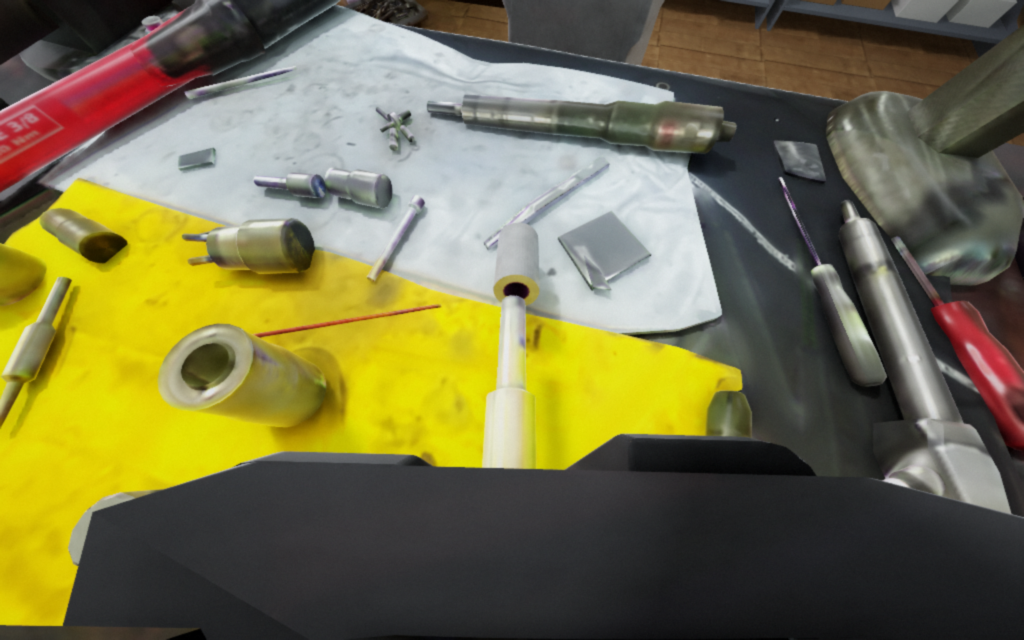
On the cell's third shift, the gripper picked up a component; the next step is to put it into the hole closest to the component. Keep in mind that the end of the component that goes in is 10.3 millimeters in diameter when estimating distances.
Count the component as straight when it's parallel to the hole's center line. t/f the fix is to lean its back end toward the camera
true
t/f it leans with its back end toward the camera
false
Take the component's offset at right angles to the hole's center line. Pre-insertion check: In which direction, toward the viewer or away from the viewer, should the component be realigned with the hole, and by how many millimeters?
Away from the viewer, 5 mm
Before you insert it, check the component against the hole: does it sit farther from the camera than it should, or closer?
Closer
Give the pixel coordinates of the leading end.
(513, 301)
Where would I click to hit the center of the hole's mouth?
(516, 291)
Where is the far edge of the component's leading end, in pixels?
(513, 307)
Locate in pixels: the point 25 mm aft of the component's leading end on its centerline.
(512, 356)
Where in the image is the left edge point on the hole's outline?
(503, 291)
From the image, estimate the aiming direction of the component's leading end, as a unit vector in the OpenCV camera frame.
[0.02, -0.86, 0.51]
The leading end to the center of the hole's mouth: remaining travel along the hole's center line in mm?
11 mm
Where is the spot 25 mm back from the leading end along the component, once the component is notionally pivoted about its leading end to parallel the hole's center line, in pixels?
(511, 350)
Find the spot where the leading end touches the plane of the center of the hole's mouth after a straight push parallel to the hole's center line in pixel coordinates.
(514, 283)
